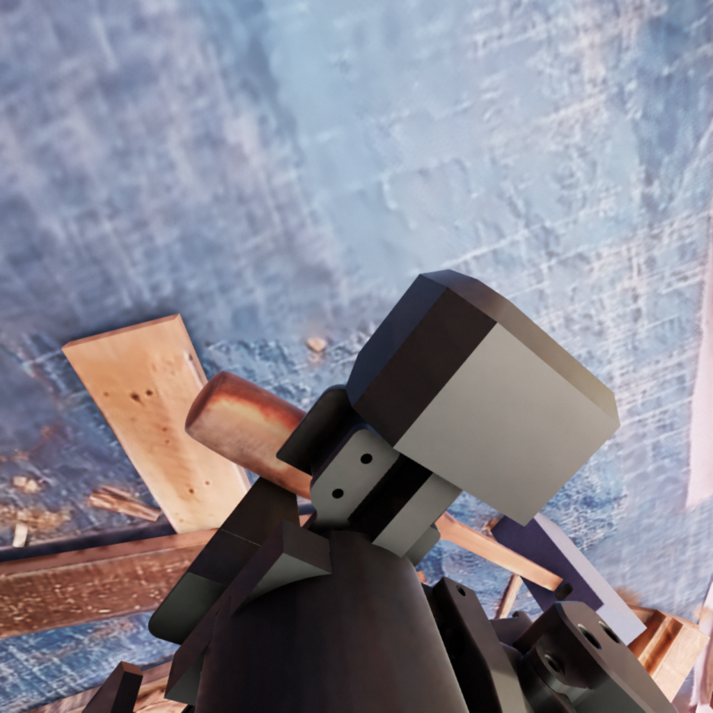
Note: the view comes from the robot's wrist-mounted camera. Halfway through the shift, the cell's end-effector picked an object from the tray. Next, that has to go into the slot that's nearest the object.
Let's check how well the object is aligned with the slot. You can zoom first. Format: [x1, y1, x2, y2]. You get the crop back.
[510, 540, 610, 640]
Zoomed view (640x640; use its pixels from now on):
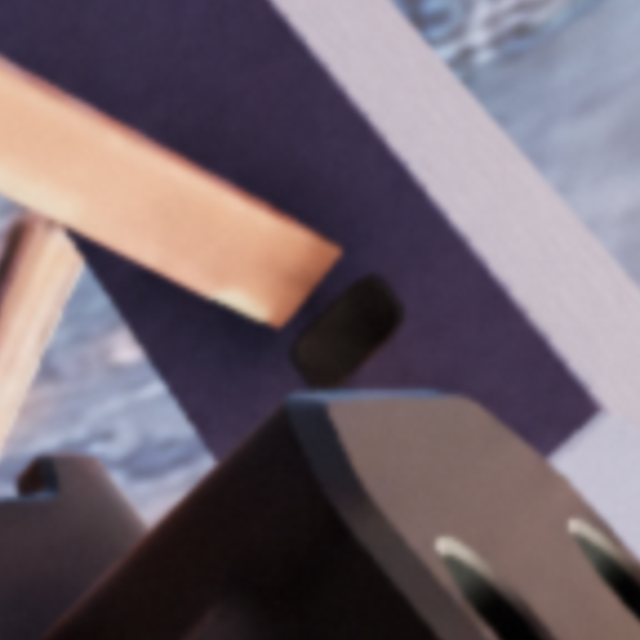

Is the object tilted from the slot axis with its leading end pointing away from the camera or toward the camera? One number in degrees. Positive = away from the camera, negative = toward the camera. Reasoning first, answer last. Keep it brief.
If it were straight, the object would be seen about 32° from end-on
It's seen about 33° from end-on
Its tail end leans 33 - 32 = 1° away from the camera, so its leading end points toward the camera
Answer: -1

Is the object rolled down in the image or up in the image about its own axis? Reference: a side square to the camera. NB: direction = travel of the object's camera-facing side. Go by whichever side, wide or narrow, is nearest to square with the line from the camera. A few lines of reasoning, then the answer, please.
Across its leading end, its midline runs from (276, 326) to (341, 248)
Square to the camera, that would run from (291, 339) to (326, 236)
So it's rolled about 21° down in the image
Answer: down

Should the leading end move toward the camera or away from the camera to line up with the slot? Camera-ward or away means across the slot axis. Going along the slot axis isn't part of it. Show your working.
Leading end at (308, 287), slot at (347, 334)
Gap along the axis ≈ 2.7 mm
Pushed straight in, it lands at (323, 296)
Its miss has a component of 34.8 px away from the camera
Scale that way ≈ 10.28 px/mm
Offset = 34.8 / 10.28 = 3.4 mm
Answer: toward
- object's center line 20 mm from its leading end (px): (190, 223)
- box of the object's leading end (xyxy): [275, 246, 342, 329]
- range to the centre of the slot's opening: 32.7 cm
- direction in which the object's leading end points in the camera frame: [0.77, 0.53, 0.37]
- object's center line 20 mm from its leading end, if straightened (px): (192, 223)
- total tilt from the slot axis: 1 degree
